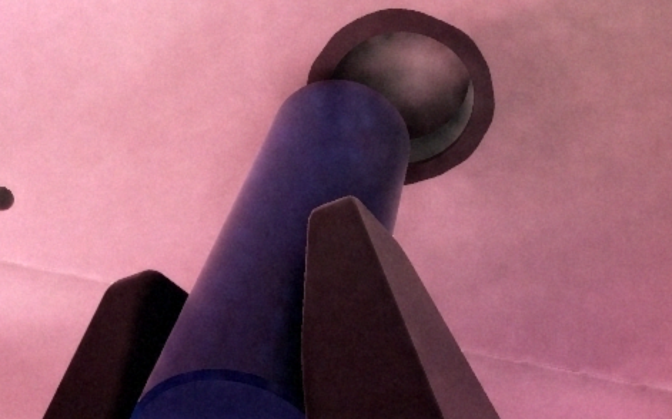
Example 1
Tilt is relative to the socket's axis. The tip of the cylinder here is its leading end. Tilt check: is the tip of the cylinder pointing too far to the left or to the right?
right

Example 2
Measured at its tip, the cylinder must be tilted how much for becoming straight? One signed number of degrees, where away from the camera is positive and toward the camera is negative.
+2.0°

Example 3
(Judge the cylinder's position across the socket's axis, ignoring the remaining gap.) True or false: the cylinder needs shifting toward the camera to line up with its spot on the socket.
True

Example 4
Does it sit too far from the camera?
Yes.

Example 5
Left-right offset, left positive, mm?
6.7 mm

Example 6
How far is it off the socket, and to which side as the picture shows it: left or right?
6.7 mm to the left
